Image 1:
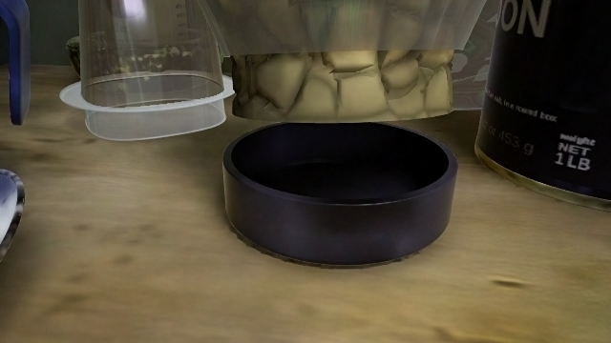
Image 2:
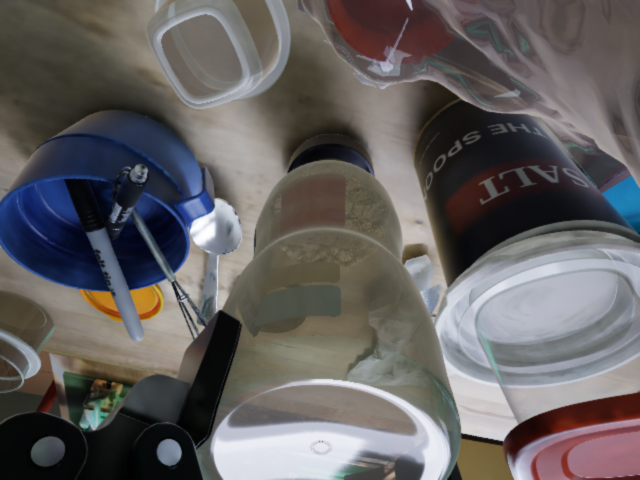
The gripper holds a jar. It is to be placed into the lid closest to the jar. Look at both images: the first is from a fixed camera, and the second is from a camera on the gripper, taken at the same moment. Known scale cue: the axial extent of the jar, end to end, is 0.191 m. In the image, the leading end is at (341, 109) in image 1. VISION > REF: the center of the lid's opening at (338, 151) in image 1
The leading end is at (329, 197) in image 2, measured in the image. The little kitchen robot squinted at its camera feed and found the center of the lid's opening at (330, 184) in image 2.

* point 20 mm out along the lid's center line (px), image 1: (341, 80)
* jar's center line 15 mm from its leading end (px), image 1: (341, 51)
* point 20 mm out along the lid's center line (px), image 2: (330, 200)
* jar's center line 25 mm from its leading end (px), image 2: (329, 212)
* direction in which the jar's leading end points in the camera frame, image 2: [0.03, -0.49, 0.87]
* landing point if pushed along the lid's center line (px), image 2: (330, 187)
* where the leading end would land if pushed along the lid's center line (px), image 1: (339, 155)

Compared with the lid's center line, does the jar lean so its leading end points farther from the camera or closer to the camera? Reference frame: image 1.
closer

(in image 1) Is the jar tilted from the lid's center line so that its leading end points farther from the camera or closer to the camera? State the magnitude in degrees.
10° closer

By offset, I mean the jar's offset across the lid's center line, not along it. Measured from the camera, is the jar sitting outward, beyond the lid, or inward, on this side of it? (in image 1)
Inward

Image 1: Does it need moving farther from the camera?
Yes.

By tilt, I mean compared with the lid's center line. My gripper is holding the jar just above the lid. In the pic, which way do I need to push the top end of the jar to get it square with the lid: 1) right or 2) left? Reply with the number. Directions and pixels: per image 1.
1

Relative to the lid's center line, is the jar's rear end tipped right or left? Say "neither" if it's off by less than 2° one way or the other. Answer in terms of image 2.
neither

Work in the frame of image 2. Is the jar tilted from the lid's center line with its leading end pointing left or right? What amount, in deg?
0°
